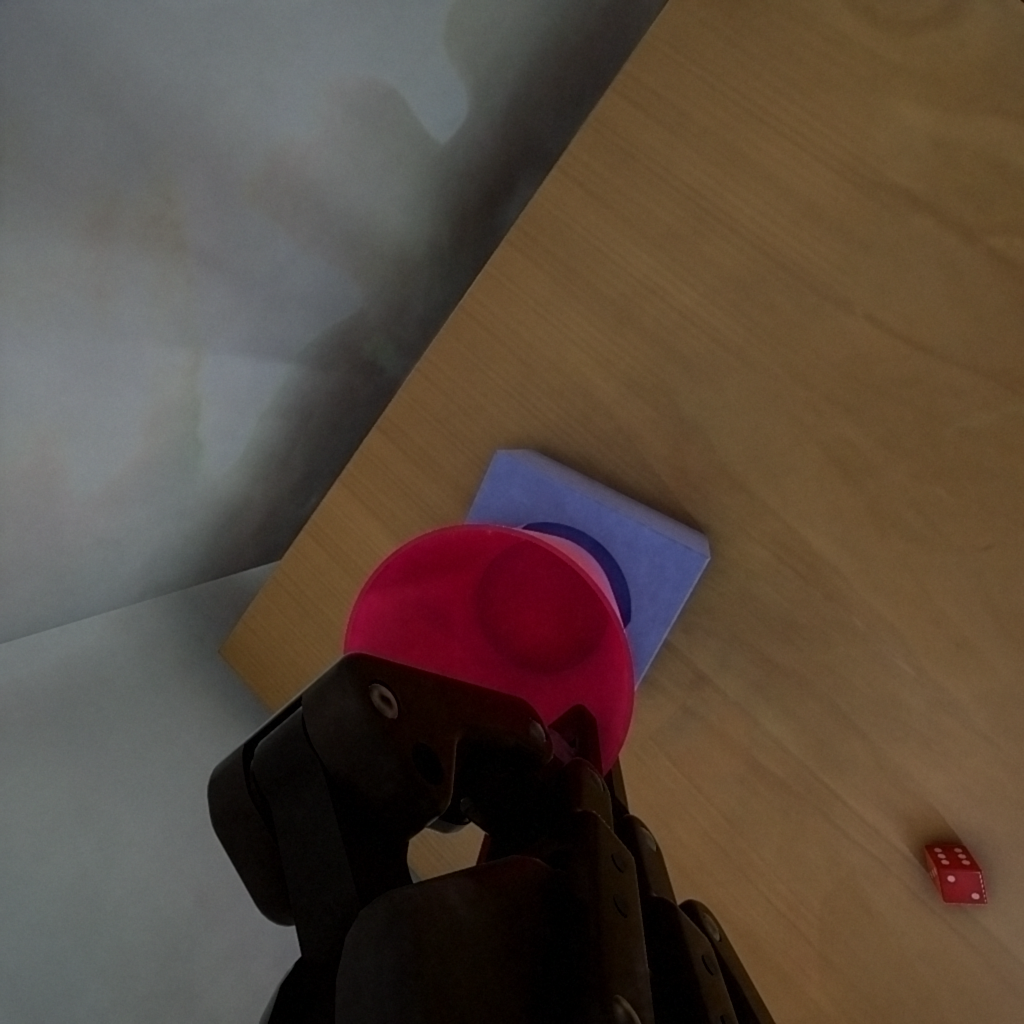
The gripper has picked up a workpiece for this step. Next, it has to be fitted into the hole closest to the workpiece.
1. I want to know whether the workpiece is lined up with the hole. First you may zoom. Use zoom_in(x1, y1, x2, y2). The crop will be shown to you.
zoom_in(340, 470, 640, 770)
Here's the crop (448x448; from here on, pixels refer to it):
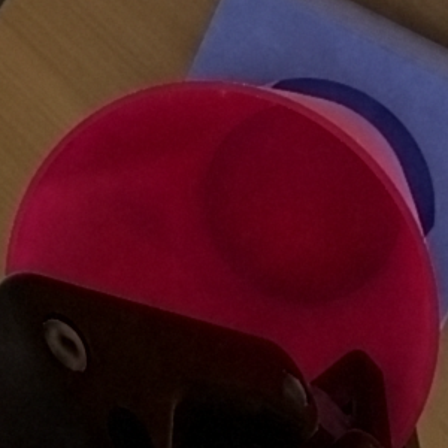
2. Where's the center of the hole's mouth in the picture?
(309, 200)
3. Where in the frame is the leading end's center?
(302, 200)
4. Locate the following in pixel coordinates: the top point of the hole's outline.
(310, 77)
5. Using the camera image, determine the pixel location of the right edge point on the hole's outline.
(435, 211)
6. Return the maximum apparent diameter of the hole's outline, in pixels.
250 px
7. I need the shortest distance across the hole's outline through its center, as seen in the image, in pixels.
230 px
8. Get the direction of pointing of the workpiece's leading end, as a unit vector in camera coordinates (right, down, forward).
[0.25, -0.05, 0.97]
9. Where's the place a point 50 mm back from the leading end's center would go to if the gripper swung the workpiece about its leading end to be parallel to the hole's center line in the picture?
(241, 263)
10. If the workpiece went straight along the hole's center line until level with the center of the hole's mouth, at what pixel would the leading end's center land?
(306, 196)
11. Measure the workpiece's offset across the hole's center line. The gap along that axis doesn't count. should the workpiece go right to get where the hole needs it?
yes
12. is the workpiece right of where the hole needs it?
no
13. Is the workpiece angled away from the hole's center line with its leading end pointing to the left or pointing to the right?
Left
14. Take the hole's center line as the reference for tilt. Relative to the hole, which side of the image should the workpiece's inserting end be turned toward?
Right
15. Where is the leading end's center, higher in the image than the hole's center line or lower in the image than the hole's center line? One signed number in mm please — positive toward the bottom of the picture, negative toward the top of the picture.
-0.8
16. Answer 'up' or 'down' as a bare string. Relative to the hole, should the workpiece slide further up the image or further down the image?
down
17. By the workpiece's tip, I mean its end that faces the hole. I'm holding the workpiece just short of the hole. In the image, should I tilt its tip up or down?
Up
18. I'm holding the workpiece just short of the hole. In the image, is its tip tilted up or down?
Down
